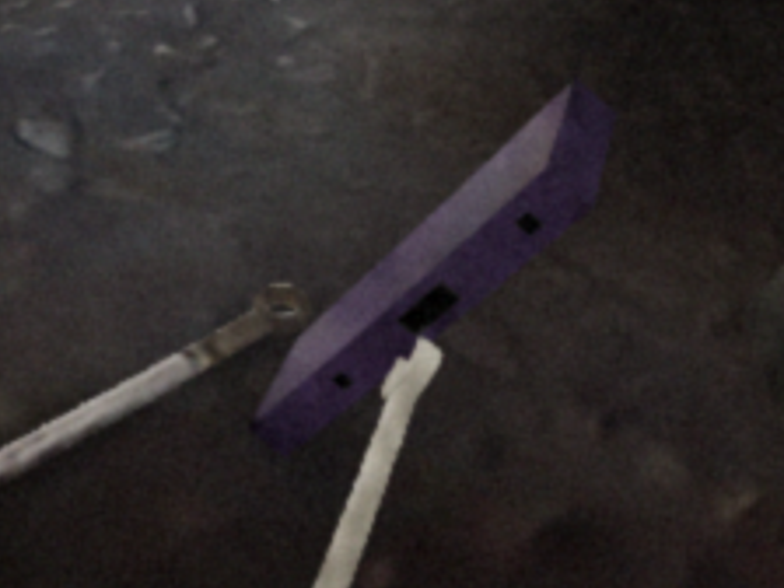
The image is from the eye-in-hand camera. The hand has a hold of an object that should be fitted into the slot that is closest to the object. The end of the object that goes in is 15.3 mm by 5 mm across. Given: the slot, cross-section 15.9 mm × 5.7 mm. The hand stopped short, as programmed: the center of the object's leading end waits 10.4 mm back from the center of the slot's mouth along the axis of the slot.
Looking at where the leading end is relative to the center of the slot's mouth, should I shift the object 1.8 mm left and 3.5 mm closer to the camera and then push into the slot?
Not yet. Swing the object's tail end 7° farther from the camera, pivoting on its leading end. Twist it 4° clockwise, as seen from its tail end. Then make that move, and slide it straight in.

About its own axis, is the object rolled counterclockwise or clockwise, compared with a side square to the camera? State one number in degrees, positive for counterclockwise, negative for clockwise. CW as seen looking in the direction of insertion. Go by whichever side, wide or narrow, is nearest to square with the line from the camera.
-20
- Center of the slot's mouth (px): [428, 309]
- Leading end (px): [418, 353]
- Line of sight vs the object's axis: 37°
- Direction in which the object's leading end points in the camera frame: [0.25, -0.38, 0.89]
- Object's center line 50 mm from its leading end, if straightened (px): [345, 522]
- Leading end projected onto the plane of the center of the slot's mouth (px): [431, 323]
